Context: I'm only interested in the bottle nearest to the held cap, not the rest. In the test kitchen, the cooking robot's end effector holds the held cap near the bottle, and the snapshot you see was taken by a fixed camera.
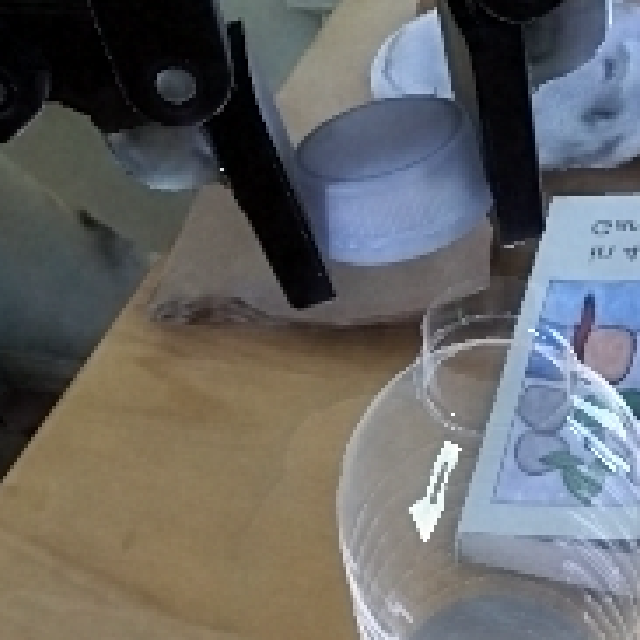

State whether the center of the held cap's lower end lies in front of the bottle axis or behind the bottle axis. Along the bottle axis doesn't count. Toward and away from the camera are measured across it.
Behind

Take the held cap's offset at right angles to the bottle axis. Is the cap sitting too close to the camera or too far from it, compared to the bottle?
Too far

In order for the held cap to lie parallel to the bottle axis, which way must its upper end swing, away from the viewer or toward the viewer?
Toward

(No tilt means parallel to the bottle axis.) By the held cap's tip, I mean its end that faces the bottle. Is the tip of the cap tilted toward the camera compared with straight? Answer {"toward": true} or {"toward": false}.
{"toward": true}

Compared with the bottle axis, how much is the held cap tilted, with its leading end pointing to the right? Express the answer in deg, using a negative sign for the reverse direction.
10

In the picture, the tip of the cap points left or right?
right

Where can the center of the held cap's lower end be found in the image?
[401, 208]

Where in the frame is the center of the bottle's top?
[496, 367]

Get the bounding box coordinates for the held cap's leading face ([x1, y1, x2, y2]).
[308, 158, 495, 265]

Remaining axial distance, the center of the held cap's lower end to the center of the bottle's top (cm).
3.04 cm

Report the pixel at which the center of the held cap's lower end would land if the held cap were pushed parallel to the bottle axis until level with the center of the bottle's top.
[415, 350]
